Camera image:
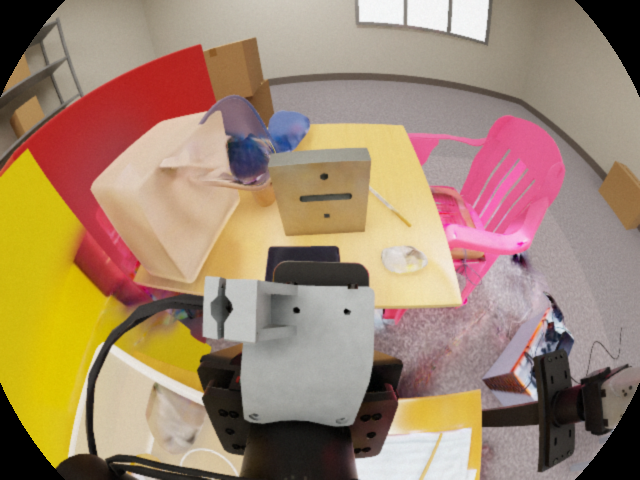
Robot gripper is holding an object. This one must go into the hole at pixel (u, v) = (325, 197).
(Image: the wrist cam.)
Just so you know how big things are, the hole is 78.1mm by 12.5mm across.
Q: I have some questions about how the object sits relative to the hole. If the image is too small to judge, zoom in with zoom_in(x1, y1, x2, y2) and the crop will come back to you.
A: zoom_in(230, 160, 370, 300)
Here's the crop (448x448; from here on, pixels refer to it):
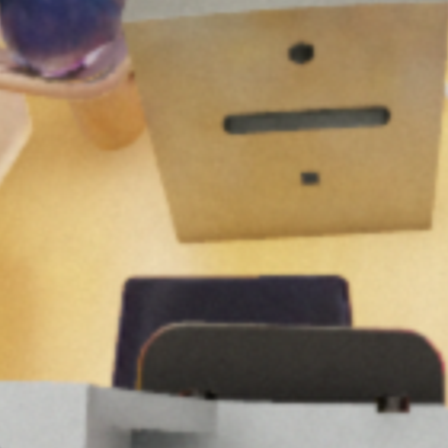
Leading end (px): (235, 279)
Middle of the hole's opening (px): (306, 120)
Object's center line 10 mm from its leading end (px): (235, 304)
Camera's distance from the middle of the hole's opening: 36.0 cm
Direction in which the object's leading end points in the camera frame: [-0.03, -0.77, 0.63]
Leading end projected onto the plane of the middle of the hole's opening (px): (245, 69)
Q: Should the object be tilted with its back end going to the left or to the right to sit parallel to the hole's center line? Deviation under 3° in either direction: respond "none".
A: none
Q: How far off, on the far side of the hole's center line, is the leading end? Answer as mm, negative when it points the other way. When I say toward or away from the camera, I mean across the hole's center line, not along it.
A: -29
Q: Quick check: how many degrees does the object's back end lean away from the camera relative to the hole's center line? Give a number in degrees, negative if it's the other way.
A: 0
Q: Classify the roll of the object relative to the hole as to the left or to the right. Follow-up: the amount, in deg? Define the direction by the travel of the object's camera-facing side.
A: Right, 5°
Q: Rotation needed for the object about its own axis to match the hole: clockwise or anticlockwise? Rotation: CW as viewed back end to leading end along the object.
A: Anticlockwise
